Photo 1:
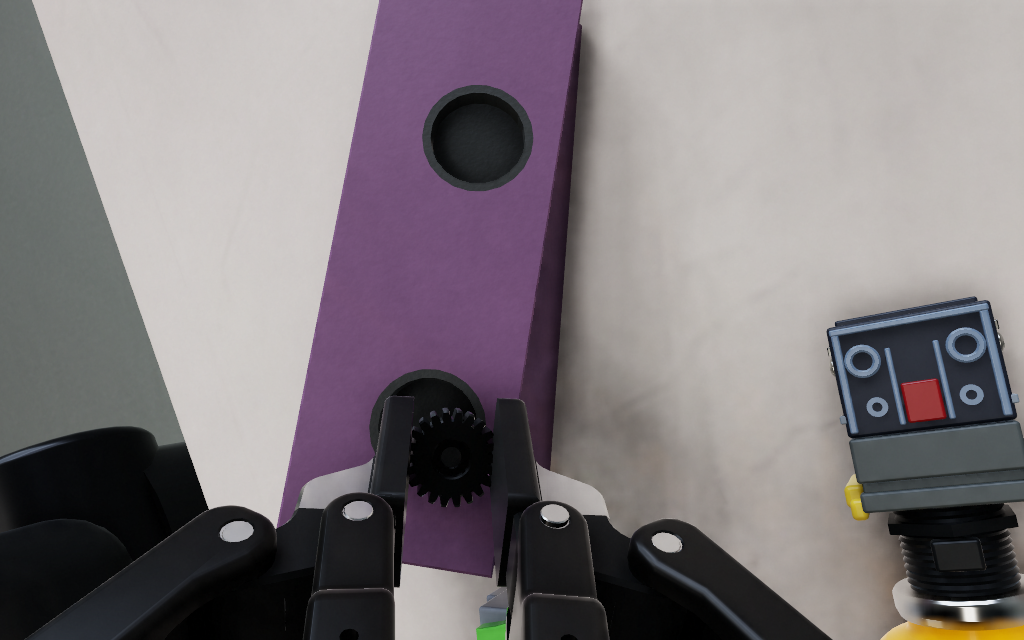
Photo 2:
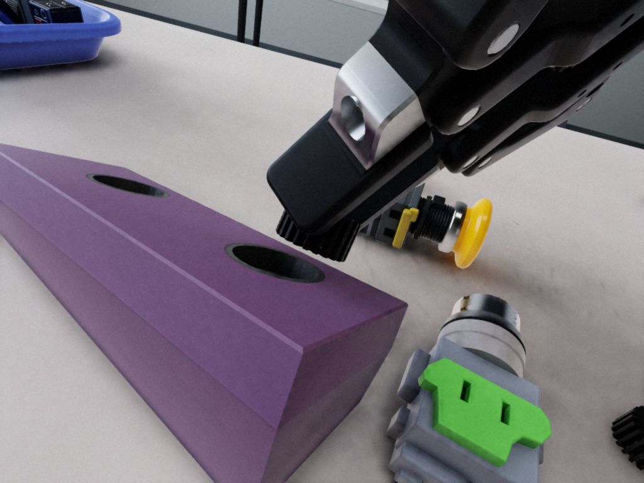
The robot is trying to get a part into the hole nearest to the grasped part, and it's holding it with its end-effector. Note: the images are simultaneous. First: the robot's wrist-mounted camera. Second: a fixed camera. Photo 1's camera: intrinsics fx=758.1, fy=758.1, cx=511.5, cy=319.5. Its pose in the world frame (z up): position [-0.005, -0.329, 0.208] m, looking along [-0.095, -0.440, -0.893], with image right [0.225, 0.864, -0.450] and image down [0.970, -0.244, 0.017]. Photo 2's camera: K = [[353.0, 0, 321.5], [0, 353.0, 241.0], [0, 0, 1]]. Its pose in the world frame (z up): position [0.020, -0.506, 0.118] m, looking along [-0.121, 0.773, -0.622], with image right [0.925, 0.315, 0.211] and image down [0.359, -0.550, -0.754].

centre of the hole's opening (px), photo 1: (427, 427)
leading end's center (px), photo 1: (450, 452)
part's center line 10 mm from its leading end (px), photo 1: (451, 457)
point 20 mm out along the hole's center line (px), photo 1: (419, 428)
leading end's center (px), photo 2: (310, 246)
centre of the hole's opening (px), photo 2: (276, 261)
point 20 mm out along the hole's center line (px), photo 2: (297, 192)
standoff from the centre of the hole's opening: 6.4 mm
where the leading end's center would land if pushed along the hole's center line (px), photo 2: (303, 267)
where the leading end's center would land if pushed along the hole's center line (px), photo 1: (451, 451)
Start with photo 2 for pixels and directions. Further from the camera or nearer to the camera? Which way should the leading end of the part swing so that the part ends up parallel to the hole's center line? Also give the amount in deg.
further, 3.7 degrees
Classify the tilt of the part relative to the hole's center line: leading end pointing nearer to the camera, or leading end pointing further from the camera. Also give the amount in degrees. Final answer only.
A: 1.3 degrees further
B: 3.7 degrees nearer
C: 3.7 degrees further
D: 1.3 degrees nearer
B
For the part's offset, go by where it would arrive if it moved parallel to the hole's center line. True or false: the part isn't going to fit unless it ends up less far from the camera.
True
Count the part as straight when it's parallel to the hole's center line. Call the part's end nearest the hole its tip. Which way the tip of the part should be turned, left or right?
It should be turned to the right.
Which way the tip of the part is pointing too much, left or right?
It points too much to the left.
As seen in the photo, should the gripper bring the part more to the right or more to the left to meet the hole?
It should bring it more to the left.
